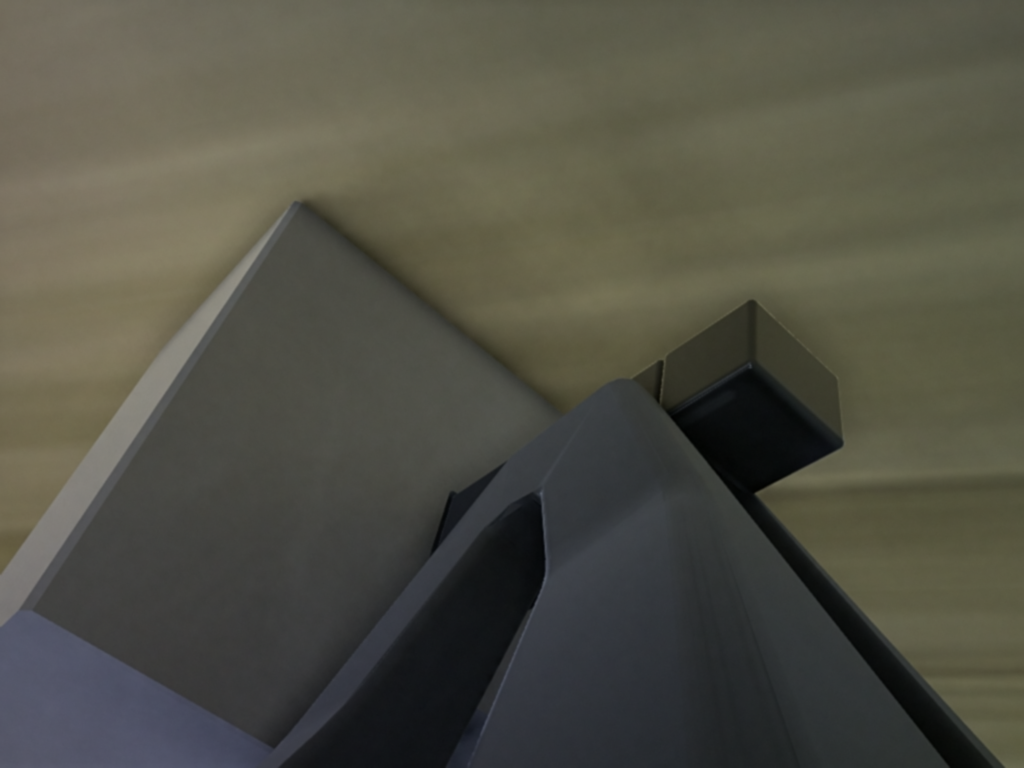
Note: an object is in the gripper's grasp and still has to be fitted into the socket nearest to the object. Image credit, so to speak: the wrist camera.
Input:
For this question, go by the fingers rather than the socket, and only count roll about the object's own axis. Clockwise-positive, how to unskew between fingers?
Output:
+5°
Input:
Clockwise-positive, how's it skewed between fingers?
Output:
-5°
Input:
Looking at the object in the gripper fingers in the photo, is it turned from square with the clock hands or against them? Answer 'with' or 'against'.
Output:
against
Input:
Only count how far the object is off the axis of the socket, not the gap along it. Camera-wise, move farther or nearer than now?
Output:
Farther
